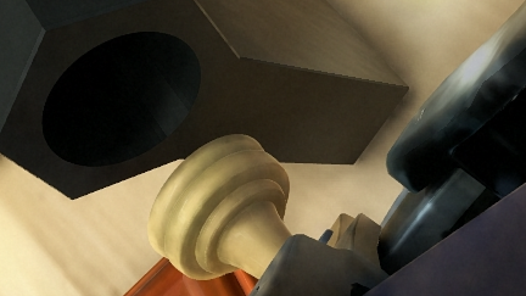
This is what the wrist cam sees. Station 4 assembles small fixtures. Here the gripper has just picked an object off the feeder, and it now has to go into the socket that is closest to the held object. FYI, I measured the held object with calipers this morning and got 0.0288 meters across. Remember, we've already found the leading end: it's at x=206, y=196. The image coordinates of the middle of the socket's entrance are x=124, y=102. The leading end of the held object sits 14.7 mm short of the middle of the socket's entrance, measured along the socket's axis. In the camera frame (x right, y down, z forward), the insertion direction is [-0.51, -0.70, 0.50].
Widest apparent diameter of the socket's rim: 173 px
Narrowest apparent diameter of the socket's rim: 115 px
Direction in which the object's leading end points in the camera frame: [-0.66, -0.57, 0.49]
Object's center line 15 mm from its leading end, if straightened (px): x=245, y=252
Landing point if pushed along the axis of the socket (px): x=172, y=145
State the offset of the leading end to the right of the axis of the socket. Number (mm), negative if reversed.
3
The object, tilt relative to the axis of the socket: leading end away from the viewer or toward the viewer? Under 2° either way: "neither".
neither
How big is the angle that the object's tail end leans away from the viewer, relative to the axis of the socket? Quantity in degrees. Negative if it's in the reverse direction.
-1
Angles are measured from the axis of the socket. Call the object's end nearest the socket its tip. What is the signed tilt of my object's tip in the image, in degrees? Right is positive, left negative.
-11°
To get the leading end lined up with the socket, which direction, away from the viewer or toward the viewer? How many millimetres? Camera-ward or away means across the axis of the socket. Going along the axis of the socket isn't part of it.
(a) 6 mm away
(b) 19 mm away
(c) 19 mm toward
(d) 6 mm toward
c
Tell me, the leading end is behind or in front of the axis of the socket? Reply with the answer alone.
Behind
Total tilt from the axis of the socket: 11°
